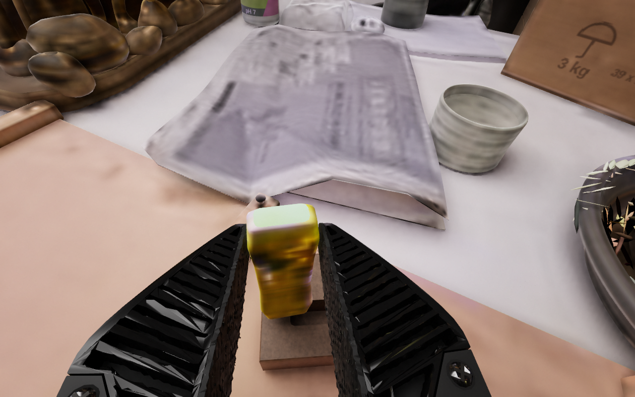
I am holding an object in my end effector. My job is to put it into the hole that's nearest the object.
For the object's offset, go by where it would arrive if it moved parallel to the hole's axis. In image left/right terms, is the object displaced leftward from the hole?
Yes

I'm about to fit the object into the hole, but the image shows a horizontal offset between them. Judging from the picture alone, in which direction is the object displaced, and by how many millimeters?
Left, 17 mm.

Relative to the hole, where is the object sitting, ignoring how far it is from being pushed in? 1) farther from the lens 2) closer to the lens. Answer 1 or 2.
2

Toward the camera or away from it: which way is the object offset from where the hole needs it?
Toward

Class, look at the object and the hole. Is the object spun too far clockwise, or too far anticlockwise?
anticlockwise

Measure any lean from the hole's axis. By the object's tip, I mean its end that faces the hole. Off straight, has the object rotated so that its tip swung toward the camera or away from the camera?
Away from the camera

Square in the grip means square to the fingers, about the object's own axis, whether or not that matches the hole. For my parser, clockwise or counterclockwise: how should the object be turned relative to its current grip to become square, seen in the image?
clockwise

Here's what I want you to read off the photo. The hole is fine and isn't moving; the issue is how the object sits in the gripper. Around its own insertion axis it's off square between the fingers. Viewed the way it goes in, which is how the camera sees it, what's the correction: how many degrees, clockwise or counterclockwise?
7 degrees clockwise

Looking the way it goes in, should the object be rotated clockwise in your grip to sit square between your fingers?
Yes
